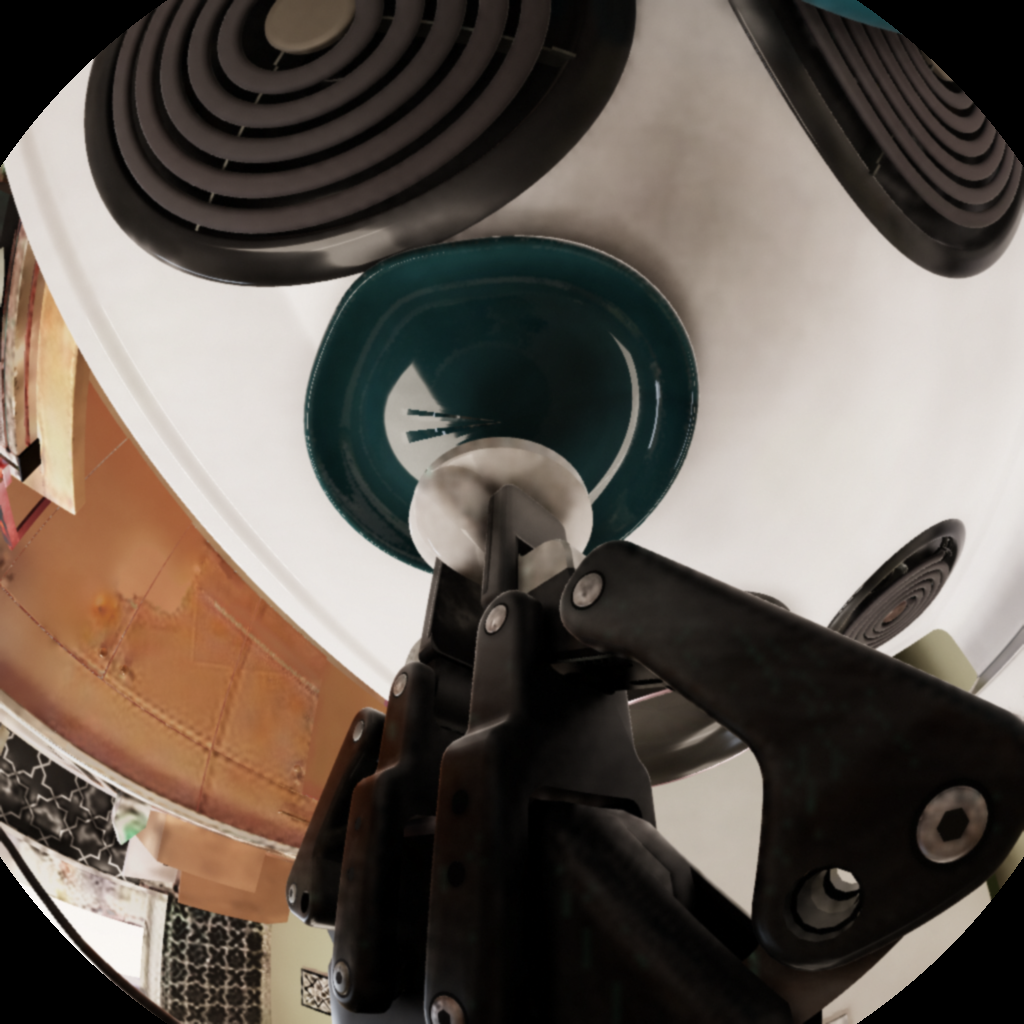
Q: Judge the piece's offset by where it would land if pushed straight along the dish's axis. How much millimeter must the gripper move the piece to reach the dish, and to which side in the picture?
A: 3.7 mm to the right

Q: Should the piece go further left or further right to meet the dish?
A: right

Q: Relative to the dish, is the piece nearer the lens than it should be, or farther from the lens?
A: Farther

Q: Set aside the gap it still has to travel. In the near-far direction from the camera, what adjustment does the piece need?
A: Move it nearer the camera.

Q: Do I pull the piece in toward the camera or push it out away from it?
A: Pull it in toward the camera, 11.9 mm.

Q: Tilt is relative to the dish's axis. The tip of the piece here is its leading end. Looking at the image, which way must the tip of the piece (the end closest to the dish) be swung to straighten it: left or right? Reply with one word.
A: left
